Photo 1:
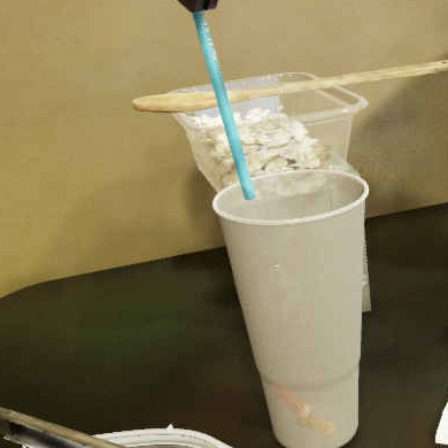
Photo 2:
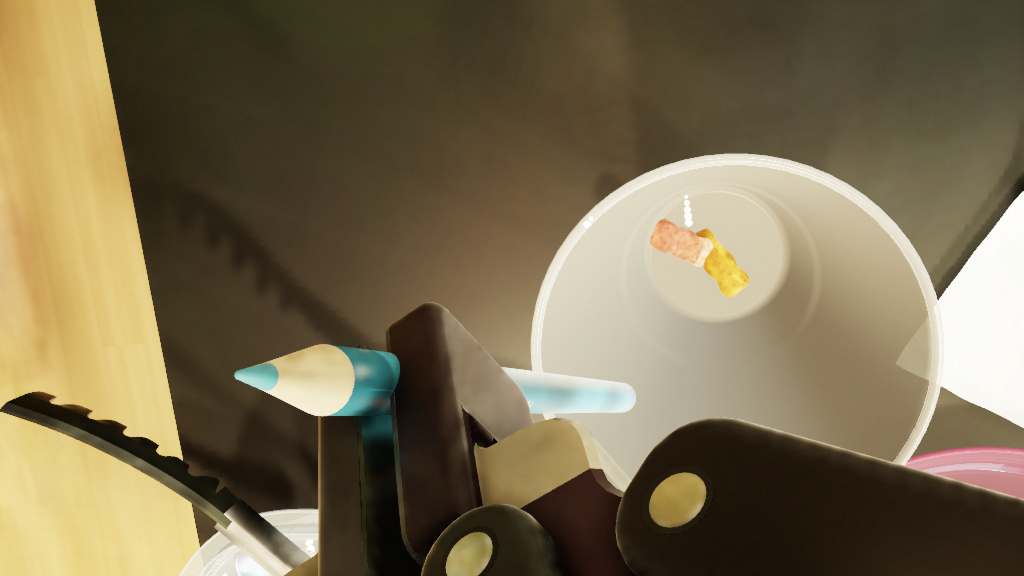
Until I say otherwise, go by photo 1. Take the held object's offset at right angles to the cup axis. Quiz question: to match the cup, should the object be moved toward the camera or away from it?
Away from it
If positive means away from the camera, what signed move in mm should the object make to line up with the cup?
+12.9 mm
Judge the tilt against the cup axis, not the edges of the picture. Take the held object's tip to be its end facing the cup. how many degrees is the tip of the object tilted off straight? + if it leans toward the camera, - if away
+16°
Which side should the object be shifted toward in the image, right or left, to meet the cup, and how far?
Right, 24.8 mm
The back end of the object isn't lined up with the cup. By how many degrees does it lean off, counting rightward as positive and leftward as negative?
-9°
